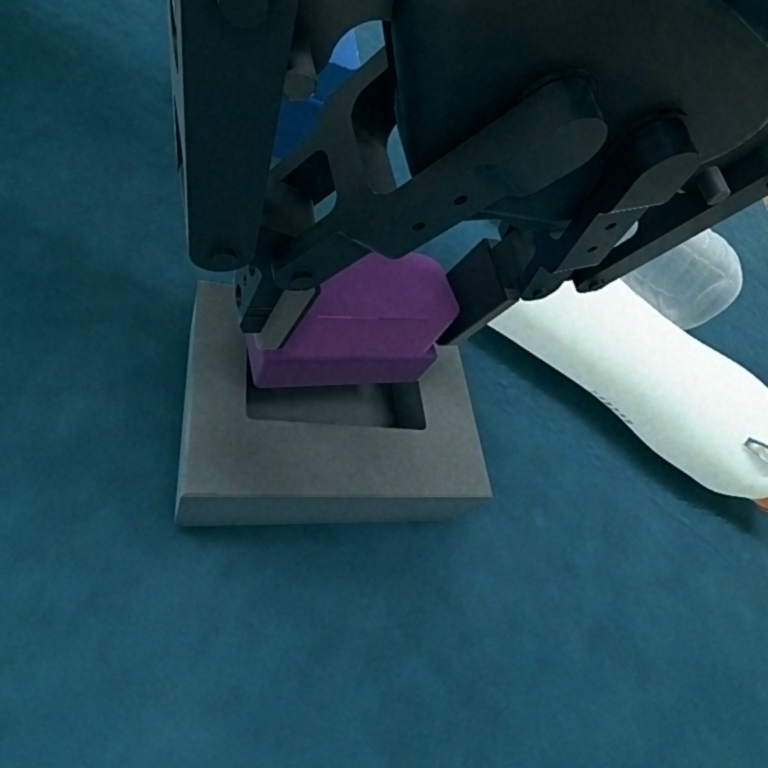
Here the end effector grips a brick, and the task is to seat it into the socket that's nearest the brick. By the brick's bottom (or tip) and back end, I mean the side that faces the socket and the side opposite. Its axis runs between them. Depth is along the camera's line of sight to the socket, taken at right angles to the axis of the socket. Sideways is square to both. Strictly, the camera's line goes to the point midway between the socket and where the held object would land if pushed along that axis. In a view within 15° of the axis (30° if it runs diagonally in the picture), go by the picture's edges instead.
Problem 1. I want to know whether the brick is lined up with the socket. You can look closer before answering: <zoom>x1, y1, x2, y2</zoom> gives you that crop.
<zoom>160, 160, 470, 470</zoom>
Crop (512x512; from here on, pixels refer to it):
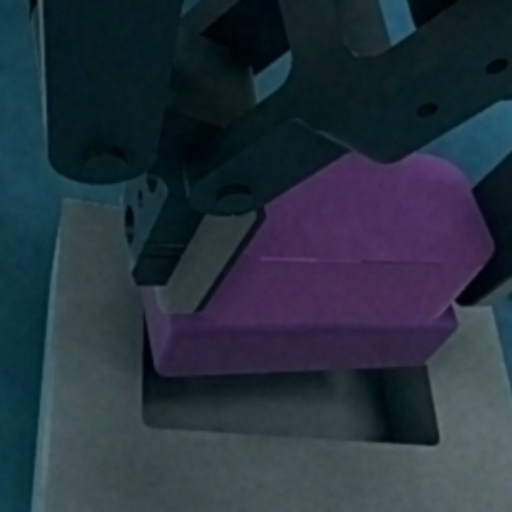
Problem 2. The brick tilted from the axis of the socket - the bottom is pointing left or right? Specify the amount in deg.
0°
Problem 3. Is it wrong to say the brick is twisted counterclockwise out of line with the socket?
No
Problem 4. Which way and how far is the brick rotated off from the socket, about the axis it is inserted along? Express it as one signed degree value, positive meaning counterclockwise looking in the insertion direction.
+9°
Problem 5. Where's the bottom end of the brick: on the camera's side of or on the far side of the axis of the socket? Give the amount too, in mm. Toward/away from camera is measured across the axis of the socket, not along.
9.9 mm to the far side
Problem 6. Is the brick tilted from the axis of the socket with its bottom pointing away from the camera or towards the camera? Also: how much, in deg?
1° towards
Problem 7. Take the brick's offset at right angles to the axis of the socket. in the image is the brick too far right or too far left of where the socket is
too far left
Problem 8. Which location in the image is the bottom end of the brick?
(287,310)
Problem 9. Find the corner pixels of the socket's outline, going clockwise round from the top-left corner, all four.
(143,282), (418,319), (441,446), (141,427)
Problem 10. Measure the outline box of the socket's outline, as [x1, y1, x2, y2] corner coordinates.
[141, 282, 441, 446]
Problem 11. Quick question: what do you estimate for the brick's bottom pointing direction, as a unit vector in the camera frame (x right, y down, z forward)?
[-0.41, 0.49, 0.77]
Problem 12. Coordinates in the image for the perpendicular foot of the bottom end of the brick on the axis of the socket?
(302,359)
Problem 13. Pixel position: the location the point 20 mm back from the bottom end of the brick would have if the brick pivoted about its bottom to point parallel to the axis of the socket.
(317,258)
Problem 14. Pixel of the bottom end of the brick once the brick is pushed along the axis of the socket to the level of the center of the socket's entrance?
(283,318)
